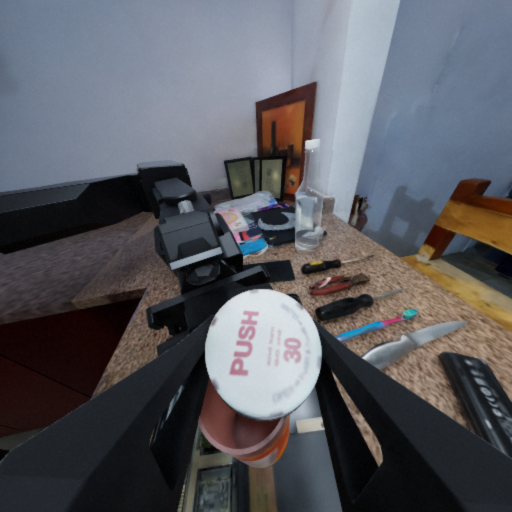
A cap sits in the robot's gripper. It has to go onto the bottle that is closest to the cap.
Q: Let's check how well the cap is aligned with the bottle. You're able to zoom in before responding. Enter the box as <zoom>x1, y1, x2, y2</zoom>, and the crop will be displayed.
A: <zoom>80, 232, 360, 512</zoom>
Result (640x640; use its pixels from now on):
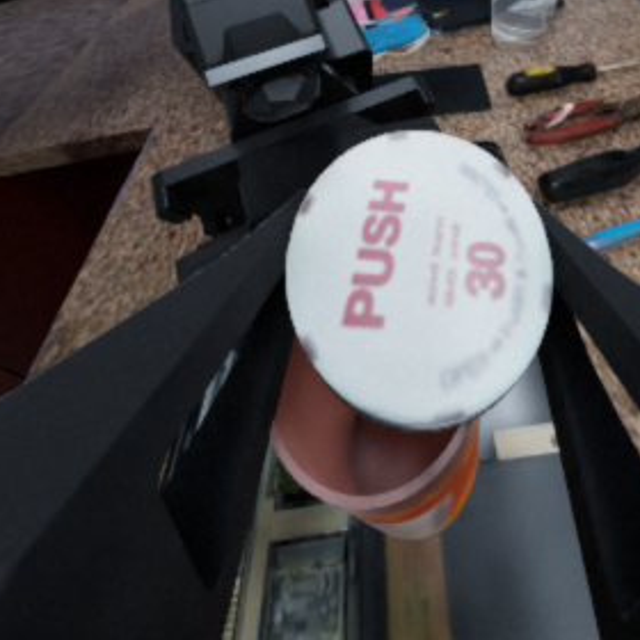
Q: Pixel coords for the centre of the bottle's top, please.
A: (371, 341)
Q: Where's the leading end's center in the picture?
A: (417, 261)
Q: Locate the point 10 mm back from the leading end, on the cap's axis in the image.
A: (417, 249)
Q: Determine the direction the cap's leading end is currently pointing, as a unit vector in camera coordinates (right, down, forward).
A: [0.02, 0.67, 0.74]
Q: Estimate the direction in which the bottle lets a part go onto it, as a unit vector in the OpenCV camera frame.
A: [0.11, 0.81, 0.58]
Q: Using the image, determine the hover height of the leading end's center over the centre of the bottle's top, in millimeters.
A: 8.6 mm
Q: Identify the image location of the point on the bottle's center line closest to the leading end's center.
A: (365, 326)
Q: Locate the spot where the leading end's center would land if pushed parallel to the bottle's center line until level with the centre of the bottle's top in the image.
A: (420, 278)
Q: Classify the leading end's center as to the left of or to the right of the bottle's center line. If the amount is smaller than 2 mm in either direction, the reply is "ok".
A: Right
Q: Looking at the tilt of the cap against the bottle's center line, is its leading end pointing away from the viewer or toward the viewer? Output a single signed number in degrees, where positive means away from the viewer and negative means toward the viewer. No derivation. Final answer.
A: 13.4
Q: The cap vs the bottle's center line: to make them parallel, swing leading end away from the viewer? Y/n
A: No
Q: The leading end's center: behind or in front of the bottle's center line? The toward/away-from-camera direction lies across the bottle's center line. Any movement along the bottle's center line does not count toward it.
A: Behind
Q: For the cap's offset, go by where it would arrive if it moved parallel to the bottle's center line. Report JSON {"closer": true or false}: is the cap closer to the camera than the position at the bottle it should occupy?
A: {"closer": false}
